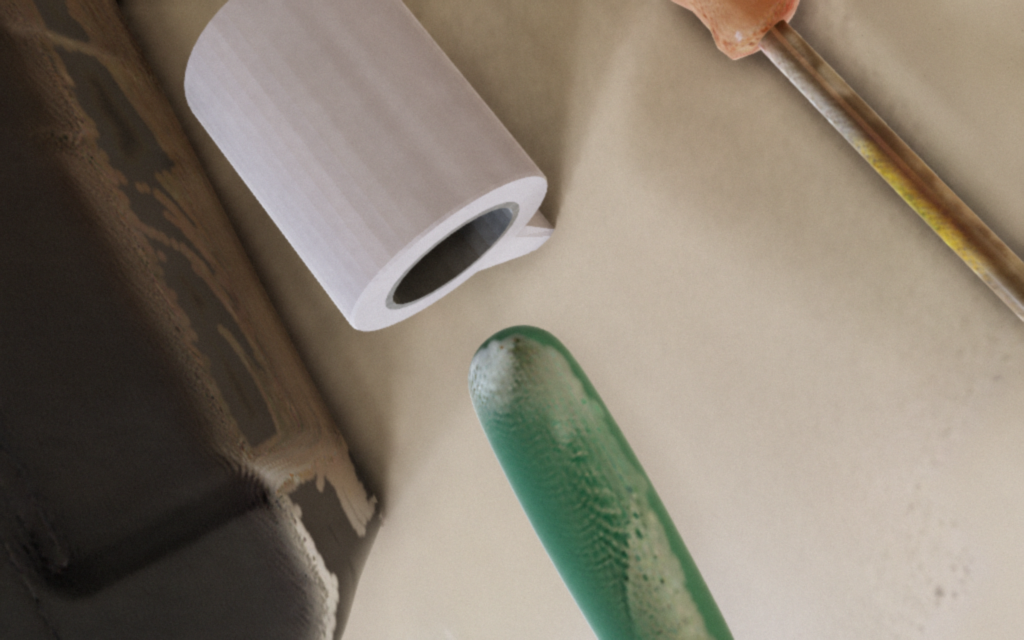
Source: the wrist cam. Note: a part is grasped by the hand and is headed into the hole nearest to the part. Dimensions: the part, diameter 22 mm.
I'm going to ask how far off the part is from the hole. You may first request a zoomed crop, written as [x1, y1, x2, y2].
[330, 20, 870, 560]
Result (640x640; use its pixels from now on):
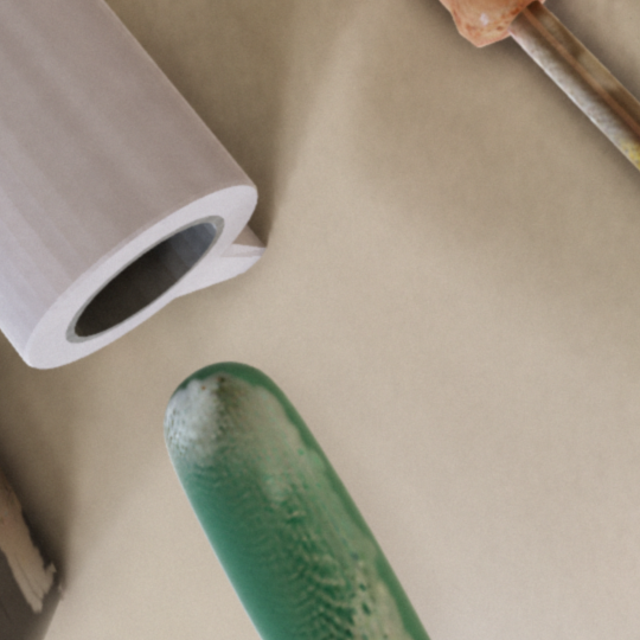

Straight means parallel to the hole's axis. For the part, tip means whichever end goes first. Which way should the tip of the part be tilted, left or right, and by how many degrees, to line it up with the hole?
Left, 8 degrees

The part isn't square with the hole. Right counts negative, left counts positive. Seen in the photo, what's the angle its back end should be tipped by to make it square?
-8°

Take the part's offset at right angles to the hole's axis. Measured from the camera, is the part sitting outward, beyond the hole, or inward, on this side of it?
Outward

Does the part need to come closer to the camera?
Yes.

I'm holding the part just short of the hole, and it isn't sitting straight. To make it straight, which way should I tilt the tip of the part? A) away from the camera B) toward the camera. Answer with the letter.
B

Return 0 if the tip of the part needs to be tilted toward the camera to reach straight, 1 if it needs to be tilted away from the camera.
0
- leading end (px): [197, 372]
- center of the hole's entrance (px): [146, 281]
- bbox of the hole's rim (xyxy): [74, 222, 215, 336]
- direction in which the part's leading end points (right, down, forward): [-0.48, -0.83, 0.27]
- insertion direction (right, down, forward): [-0.61, -0.78, 0.14]

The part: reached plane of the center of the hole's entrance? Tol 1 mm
no
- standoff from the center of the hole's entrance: 12.9 mm
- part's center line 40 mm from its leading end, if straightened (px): [358, 579]
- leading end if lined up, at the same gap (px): [201, 351]
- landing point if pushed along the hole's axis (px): [148, 309]
